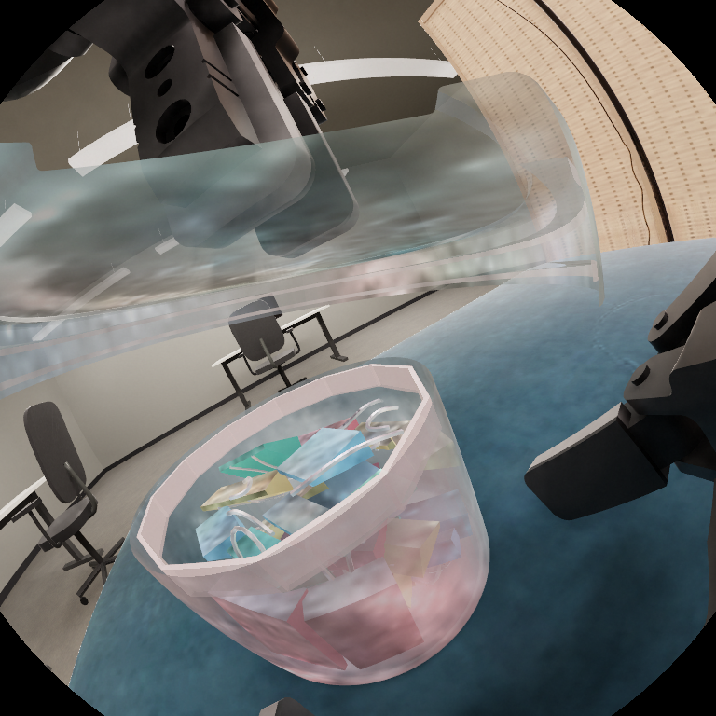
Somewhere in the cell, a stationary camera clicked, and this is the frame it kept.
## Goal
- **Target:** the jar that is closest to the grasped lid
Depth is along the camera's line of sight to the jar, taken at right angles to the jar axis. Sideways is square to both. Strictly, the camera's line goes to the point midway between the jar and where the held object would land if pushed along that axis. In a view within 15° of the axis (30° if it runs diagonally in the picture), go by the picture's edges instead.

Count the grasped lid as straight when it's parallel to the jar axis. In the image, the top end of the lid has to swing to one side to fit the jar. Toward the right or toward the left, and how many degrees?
Toward the left, 15°
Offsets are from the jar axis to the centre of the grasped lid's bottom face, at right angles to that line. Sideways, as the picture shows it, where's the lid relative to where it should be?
Too far right
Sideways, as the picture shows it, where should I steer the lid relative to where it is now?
Further left
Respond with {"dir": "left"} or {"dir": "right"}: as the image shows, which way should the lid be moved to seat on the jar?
{"dir": "left"}
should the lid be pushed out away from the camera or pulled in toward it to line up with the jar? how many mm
pushed out away from the camera, 27.9 mm
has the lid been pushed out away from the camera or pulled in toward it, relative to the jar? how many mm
pulled in toward the camera, 27.9 mm
